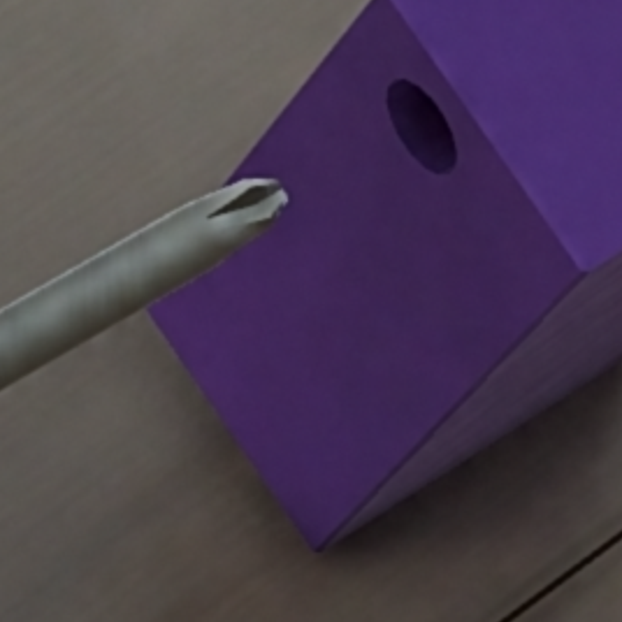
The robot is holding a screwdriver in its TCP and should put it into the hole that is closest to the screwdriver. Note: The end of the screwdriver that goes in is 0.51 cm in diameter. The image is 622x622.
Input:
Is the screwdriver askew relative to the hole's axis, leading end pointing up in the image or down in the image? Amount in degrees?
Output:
down, 1°

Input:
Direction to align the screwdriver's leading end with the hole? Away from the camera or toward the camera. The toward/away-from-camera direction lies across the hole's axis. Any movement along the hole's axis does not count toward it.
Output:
away

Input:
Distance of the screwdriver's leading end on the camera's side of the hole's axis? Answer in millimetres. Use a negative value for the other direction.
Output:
+0.9

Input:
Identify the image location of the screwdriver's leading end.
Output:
(281, 189)

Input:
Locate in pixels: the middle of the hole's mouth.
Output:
(421, 126)

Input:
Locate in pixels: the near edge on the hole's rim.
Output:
(443, 114)

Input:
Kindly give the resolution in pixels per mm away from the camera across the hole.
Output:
6.0

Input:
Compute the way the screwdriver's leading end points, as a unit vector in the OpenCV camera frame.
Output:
[0.76, -0.44, 0.48]

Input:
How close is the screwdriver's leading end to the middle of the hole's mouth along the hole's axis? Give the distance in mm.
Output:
13.2 mm

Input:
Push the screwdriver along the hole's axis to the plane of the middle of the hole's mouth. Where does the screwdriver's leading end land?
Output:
(416, 108)

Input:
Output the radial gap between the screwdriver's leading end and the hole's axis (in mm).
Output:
1.7 mm
